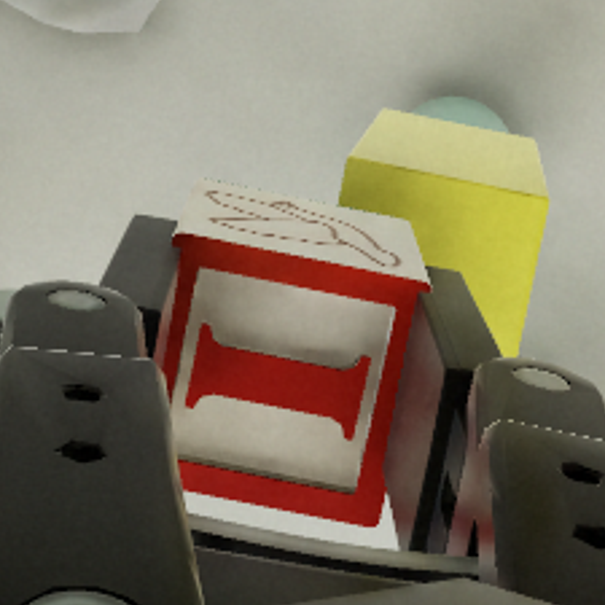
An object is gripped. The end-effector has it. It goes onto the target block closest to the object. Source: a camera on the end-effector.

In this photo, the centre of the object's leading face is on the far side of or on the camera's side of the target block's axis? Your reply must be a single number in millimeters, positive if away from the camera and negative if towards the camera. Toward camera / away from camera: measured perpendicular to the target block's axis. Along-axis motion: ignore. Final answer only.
8
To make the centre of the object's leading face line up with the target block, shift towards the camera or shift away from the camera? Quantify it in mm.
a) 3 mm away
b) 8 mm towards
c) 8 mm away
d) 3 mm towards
b
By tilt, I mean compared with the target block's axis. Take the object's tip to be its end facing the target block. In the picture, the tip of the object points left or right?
left
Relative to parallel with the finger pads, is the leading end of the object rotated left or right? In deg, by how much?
right, 1 degree
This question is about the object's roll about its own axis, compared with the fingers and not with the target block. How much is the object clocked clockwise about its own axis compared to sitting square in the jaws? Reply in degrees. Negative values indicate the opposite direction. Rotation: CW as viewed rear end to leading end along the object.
1
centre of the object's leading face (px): (281, 303)
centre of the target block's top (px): (427, 276)
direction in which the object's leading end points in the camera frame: [0.01, -0.13, 0.99]
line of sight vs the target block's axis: 14 degrees
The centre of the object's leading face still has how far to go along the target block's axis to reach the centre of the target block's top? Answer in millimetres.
Unclear from nearly end-on: roughly 4 to 24 mm. A side view would help.
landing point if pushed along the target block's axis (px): (293, 282)
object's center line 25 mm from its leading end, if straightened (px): (249, 360)
